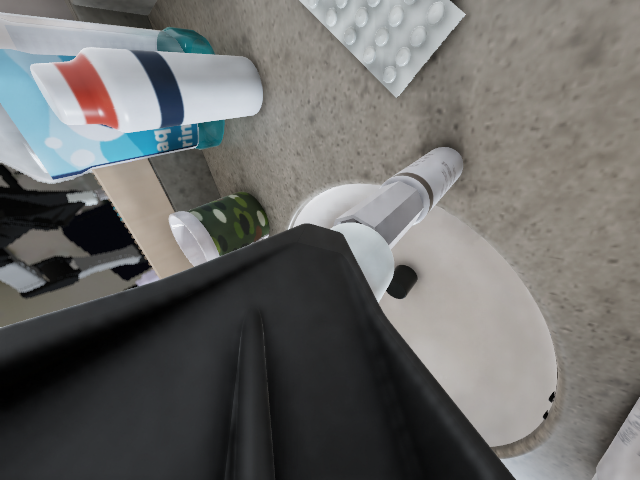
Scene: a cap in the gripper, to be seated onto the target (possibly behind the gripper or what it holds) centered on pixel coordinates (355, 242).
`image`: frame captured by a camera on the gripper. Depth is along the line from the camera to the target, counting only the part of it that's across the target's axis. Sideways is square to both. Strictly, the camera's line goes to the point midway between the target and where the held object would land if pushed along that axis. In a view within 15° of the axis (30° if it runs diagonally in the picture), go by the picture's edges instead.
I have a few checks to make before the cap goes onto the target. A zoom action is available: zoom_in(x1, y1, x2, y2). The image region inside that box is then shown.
zoom_in(300, 190, 440, 330)
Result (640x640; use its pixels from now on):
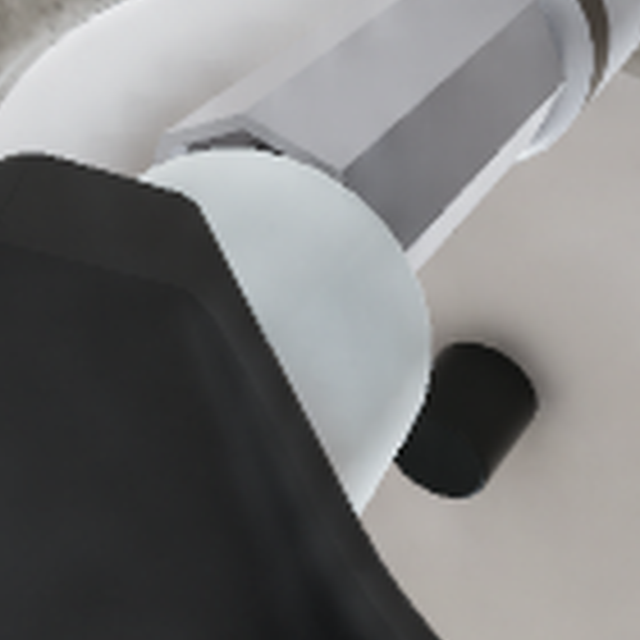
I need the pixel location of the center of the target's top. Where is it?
(251,242)
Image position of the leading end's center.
(259,312)
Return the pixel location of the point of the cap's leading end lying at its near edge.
(379,205)
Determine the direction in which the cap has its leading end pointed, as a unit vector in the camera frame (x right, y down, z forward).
[0.53, -0.34, 0.78]
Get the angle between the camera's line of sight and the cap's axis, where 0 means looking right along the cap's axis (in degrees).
34.4 deg
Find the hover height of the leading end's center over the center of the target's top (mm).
5.3 mm
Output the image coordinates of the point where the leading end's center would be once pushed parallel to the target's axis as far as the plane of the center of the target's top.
(290,281)
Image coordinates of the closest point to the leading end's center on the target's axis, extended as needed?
(218,271)
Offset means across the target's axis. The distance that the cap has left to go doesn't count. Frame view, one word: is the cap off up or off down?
down
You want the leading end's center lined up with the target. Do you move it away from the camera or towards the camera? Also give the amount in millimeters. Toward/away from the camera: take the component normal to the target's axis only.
away, 0.1 mm
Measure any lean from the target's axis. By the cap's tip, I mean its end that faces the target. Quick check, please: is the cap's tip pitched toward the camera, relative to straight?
No
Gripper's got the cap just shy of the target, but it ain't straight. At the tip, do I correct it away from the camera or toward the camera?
Toward
